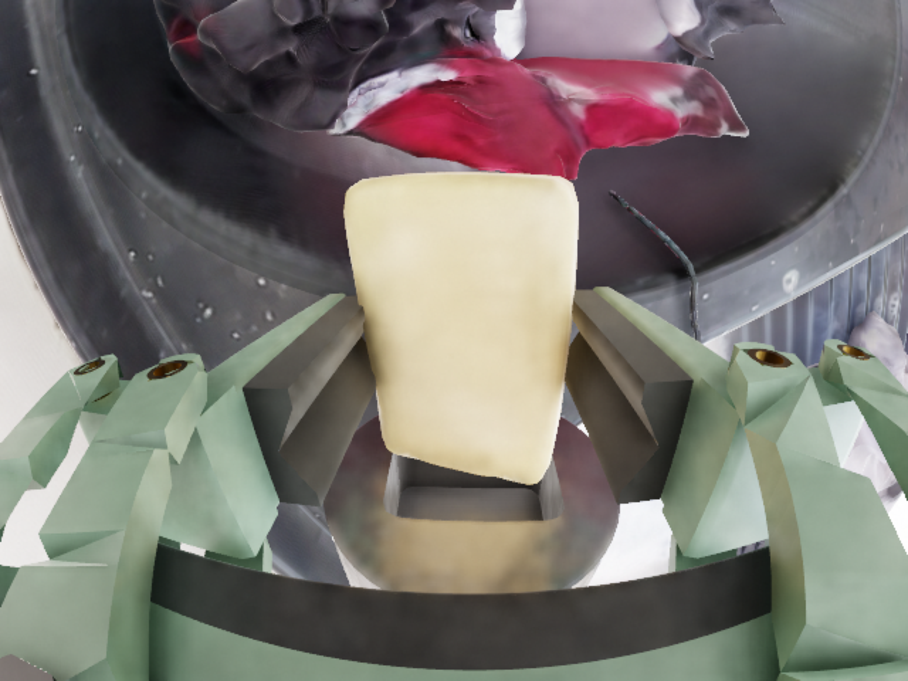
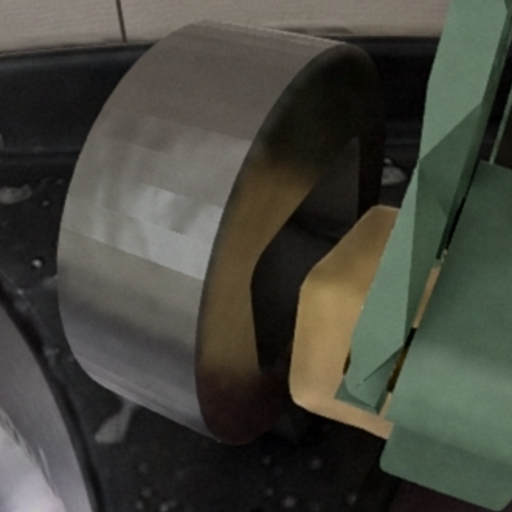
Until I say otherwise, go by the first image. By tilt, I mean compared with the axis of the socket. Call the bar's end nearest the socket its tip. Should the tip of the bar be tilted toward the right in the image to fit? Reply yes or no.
no
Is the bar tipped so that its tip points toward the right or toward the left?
Its tip points toward the right.
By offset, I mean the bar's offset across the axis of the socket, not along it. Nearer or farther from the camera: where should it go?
nearer
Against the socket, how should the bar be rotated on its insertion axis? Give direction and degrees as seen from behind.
Anticlockwise 19°
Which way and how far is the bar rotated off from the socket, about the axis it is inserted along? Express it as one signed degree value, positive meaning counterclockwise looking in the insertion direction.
-19°
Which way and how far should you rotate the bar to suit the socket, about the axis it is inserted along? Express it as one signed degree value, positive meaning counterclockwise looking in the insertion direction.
+19°
